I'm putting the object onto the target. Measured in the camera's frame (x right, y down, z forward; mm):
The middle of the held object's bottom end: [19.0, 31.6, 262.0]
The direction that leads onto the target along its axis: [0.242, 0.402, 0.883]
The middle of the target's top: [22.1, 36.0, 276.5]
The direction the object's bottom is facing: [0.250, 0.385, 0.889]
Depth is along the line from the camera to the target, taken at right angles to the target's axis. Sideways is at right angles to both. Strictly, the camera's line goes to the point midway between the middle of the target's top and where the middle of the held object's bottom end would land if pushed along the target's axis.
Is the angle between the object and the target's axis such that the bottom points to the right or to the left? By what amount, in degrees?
Right, 1°
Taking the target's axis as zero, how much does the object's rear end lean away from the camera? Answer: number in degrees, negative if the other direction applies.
-1
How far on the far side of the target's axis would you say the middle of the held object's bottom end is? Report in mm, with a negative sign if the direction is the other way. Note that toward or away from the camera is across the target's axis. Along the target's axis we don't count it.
-2
